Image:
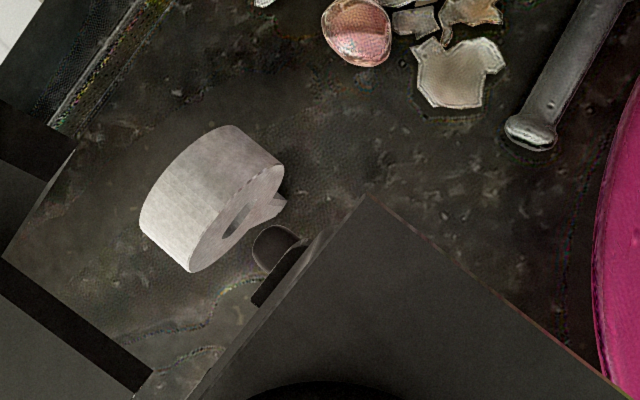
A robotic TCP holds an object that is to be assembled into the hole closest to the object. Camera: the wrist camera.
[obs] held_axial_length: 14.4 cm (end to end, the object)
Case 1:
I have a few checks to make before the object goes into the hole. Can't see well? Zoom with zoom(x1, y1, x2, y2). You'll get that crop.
zoom(200, 180, 300, 280)
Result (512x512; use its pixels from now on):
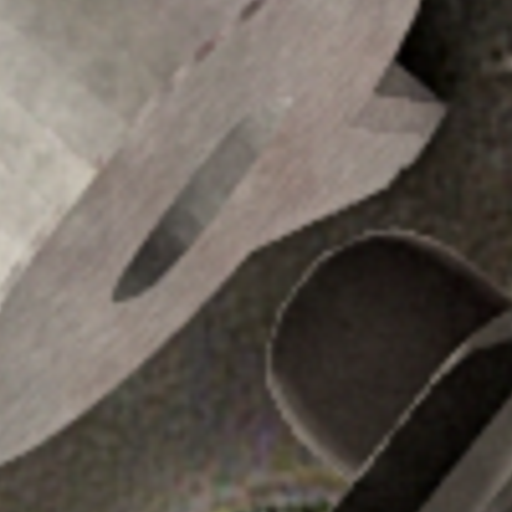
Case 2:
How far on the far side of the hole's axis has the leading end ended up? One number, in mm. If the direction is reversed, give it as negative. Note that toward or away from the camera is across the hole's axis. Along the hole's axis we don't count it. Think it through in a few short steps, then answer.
Leading end at x=306, y=282, hole at x=201, y=200
Gap along the axis ≈ 11.8 mm
Pushed straight in, it lands at x=194, y=187
Its miss has a component of 13.3 px toward the camera
Scale that way ≈ 2.92 px/mm
Offset = 13.3 / 2.92 = 4.6 mm
Answer: -4.6
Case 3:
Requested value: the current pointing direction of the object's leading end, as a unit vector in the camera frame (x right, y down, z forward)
[-0.76, -0.63, 0.14]
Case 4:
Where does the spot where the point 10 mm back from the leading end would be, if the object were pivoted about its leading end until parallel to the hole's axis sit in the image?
x=402, y=363
